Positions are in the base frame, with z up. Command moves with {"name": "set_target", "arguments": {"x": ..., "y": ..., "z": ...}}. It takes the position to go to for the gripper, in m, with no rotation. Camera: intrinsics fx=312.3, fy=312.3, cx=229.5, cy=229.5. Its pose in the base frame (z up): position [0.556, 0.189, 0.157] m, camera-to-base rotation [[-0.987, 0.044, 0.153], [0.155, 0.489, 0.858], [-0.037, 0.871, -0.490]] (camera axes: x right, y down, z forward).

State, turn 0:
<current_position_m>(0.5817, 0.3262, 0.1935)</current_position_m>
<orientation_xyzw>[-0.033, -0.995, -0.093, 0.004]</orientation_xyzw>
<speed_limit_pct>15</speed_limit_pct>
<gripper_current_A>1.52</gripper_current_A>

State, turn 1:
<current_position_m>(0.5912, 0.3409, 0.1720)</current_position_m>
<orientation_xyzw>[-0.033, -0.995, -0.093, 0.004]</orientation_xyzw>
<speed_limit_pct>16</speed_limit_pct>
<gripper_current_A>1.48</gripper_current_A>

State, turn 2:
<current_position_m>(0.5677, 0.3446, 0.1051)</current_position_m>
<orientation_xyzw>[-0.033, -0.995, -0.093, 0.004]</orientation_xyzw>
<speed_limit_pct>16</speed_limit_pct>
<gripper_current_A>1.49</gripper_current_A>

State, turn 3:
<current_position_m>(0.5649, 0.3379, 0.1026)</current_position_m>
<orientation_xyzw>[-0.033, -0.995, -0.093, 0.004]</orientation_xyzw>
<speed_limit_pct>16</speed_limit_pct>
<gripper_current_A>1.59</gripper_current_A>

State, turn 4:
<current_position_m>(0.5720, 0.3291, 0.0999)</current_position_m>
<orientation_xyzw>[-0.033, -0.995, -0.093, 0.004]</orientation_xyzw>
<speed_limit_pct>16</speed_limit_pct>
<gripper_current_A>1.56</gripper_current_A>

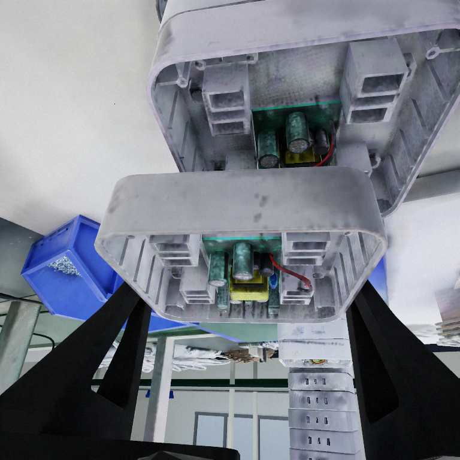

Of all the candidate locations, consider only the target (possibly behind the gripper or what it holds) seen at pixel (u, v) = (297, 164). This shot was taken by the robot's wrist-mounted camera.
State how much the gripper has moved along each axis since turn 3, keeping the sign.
(0.0071, -0.0088, -0.0027)
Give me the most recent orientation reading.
[-0.033, -0.995, -0.093, 0.004]
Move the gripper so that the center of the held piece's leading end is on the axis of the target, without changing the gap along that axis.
{"name": "set_target", "arguments": {"x": 0.5479, "y": 0.2983, "z": 0.0999}}
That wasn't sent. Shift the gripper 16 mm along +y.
{"name": "set_target", "arguments": {"x": 0.5720, "y": 0.3451, "z": 0.0999}}
